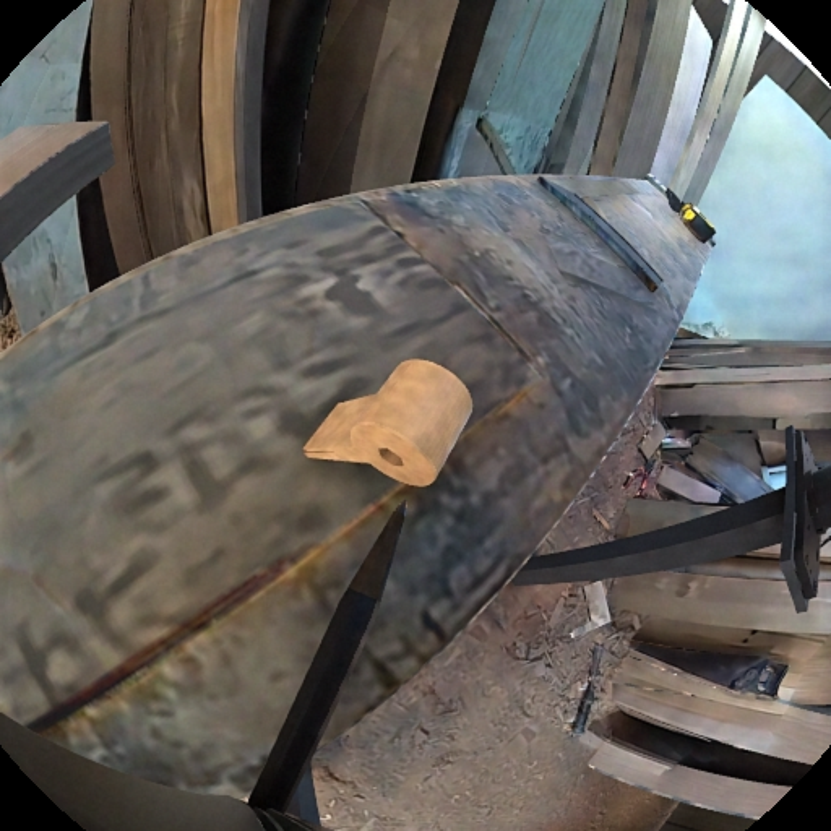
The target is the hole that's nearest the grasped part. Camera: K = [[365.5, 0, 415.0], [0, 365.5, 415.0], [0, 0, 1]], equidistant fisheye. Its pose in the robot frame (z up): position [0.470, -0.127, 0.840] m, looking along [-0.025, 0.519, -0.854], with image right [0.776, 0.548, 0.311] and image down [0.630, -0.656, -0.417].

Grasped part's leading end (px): (405, 500)
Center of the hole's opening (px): (390, 457)
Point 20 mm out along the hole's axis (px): (338, 539)
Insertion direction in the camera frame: [0.46, -0.72, 0.52]
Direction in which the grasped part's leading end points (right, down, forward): [0.36, -0.80, 0.48]
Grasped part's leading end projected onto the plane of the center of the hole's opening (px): (420, 474)
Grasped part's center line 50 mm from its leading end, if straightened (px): (270, 718)
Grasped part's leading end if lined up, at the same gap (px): (374, 482)
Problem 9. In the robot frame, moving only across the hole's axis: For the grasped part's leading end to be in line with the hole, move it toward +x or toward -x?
-x
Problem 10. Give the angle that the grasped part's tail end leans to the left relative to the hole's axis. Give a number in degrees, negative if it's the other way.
-7
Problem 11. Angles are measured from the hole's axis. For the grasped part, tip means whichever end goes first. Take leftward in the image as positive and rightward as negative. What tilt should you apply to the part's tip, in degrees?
-7°
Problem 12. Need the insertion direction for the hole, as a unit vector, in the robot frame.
[-0.11, 0.99, 0.00]
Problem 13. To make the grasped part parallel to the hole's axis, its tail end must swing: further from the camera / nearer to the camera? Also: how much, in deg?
Nearer, 3°
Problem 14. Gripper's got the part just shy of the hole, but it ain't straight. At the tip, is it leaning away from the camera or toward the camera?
Toward
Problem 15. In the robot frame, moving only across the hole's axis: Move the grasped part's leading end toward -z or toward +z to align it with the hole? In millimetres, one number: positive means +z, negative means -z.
-1.1
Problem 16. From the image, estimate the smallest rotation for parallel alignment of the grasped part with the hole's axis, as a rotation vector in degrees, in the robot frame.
[-2, 0, -7]
